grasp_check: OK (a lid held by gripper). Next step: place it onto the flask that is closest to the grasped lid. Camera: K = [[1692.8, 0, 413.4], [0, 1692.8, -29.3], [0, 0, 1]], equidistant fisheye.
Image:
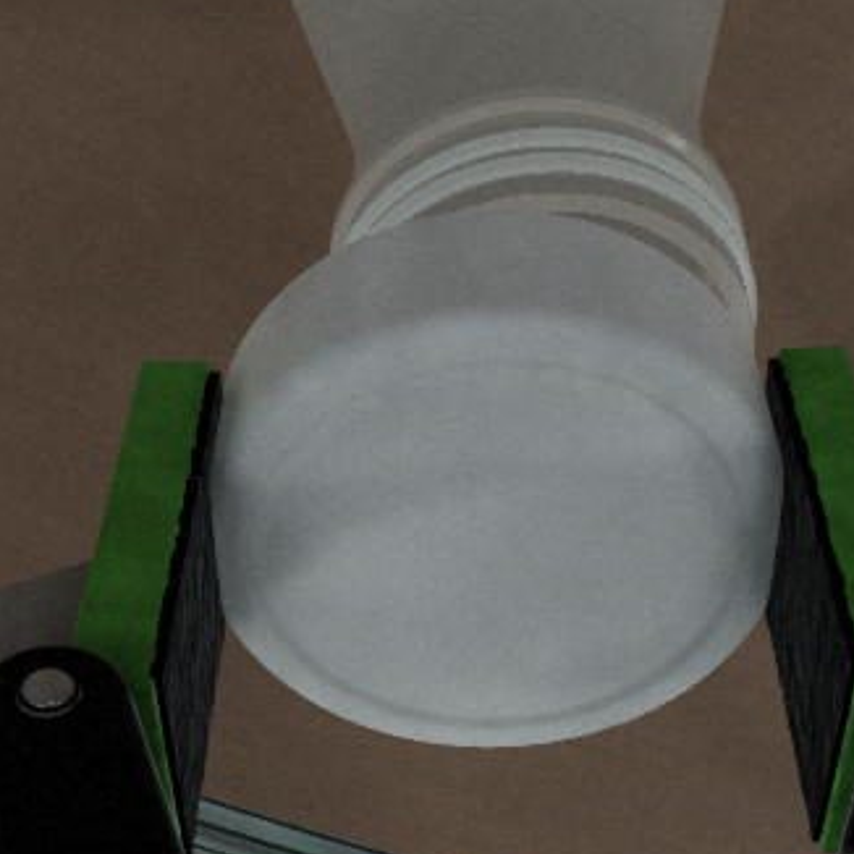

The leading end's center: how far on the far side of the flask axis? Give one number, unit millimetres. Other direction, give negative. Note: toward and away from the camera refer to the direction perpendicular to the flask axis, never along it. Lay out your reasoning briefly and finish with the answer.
Leading end at [492, 437], flask at [548, 363]
Gap along the axis ≈ 14.5 mm
Pushed straight on, it lands at [488, 342]
Its miss has a component of 25.1 px towards the camera
Scale that way ≈ 6.93 px/mm
Offset = 25.1 / 6.93 = 3.6 mm
Answer: -3.6
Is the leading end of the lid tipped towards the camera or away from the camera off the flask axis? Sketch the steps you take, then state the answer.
If it were straight, the lid would be seen about 45° from end-on
It's seen about 38° from end-on
Its back end leans 45 - 38 = 7° towards the camera, so its leading end points away from the camera
Answer: Away
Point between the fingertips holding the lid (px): [493, 436]
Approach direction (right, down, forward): [0.01, -0.48, 0.88]
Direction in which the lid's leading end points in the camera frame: [0.01, -0.38, 0.92]
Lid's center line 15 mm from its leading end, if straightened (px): [497, 548]
